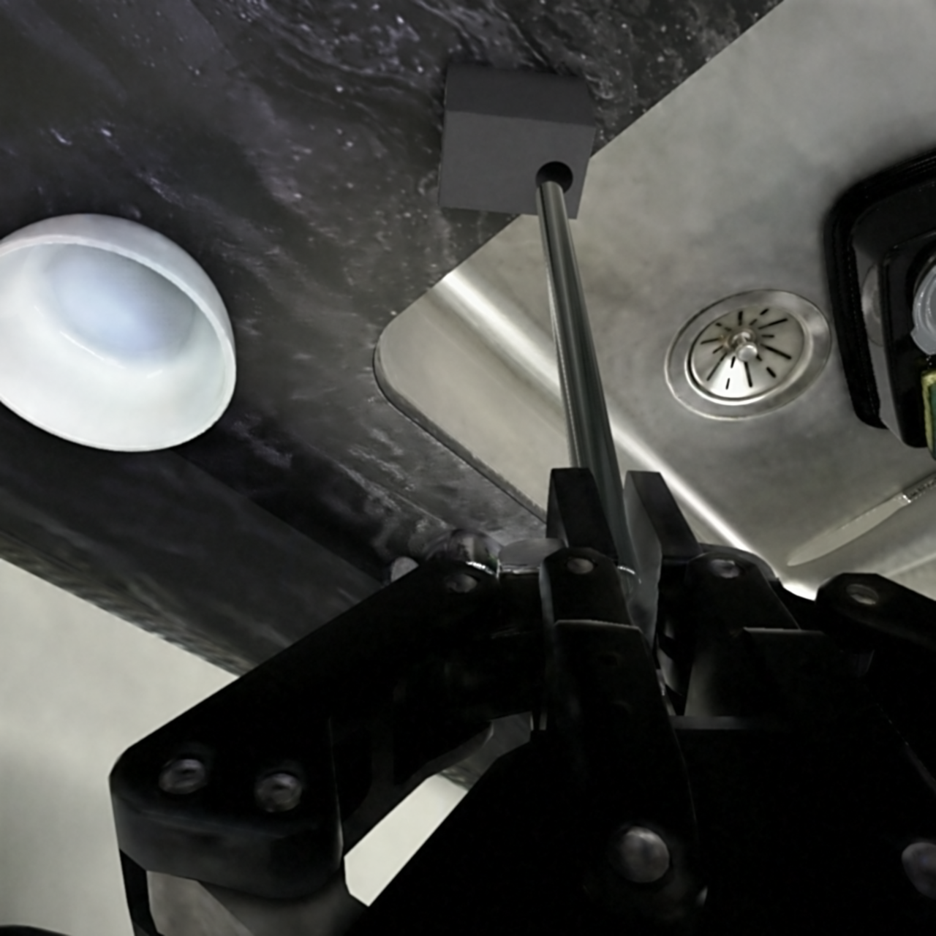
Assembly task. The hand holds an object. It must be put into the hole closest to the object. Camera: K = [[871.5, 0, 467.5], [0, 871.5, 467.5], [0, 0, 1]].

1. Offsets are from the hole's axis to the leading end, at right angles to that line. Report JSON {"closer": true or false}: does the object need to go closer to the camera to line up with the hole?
{"closer": true}

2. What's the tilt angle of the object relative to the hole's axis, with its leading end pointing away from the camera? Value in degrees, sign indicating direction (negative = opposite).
8

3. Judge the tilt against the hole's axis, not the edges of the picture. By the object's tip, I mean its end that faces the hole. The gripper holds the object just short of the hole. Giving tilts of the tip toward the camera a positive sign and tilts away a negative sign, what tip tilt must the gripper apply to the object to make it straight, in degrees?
+8°

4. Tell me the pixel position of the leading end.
(549, 195)

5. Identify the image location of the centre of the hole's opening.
(554, 179)

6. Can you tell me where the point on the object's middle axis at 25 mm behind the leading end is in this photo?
(553, 218)

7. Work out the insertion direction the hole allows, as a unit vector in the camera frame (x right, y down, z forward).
[0.00, -0.70, 0.72]

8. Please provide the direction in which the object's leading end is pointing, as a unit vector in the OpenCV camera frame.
[0.02, -0.59, 0.81]

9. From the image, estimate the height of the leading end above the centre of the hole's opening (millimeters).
6

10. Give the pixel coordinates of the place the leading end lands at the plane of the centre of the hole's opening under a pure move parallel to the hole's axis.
(548, 187)
